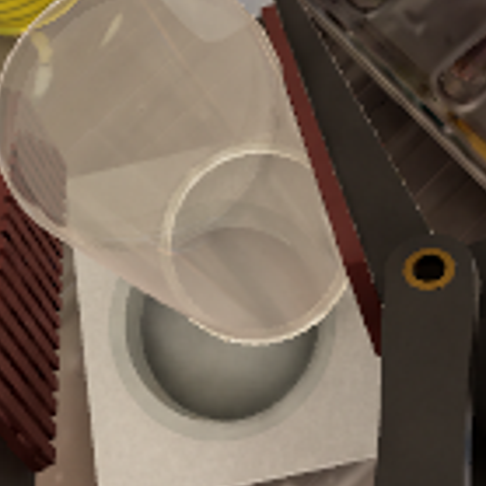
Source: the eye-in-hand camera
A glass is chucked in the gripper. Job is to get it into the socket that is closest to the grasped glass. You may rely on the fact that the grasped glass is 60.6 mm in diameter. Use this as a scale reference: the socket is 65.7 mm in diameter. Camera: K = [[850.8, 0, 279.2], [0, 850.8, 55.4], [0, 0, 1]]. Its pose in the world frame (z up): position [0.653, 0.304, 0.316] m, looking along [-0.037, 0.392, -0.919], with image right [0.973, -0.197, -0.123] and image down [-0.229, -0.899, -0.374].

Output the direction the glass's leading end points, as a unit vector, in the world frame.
[0.02, -0.01, -1.00]
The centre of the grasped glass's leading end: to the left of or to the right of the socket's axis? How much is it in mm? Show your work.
Leading end at (257, 239), socket at (221, 314)
Gap along the axis ≈ 31.3 mm
Pushed straight in, it lands at (271, 255)
Its miss has a component of 49.4 px to the right
Scale that way ≈ 2.95 px/mm
Offset = 49.4 / 2.95 = 16.7 mm
So: Right, 16.7 mm
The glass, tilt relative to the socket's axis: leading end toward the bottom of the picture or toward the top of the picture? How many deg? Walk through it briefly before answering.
Leading end at (257, 239)
50 mm back along its center line: (224, 202)
If it were straight, that would be at (228, 204)
The difference has a component of 2.0 px toward the top of the picture
At about 3.97 px/mm, that's 2.0 / 3.97 = 0.5 mm
Its rear end leans asin(0.5 / 50) = 1° that way, so its leading end points toward the bottom of the picture
So: Down, 1 degree
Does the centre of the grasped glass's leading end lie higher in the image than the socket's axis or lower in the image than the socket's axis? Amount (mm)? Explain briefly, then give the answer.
Leading end at (257, 239), socket at (221, 314)
Gap along the axis ≈ 31.3 mm
Pushed straight in, it lands at (271, 255)
Its miss has a component of 58.5 px toward the top of the picture
Scale that way ≈ 3.07 px/mm
Offset = 58.5 / 3.07 = 19.1 mm
So: Higher, 19.1 mm
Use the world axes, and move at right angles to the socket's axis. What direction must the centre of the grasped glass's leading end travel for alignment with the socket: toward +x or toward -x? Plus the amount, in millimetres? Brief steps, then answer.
Move to the right ≈ -16.7 mm, along [0.98, -0.20, 0.00]
Move toward the bottom of the picture ≈ 19.0 mm, along [-0.20, -0.98, 0.00]
x: -16.7 × 0.98 + 19.0 × -0.2 = -20.2 mm
So: -x, 20.2 mm
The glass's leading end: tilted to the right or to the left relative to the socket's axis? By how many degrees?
Right, 1 degree
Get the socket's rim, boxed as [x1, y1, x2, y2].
[124, 216, 319, 422]
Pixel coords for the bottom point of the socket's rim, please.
(218, 423)
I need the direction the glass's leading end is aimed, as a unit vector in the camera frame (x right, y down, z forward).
[0.14, 0.38, 0.91]
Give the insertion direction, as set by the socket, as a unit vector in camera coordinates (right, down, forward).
[0.12, 0.37, 0.92]
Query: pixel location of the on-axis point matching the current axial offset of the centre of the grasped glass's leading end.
(201, 305)
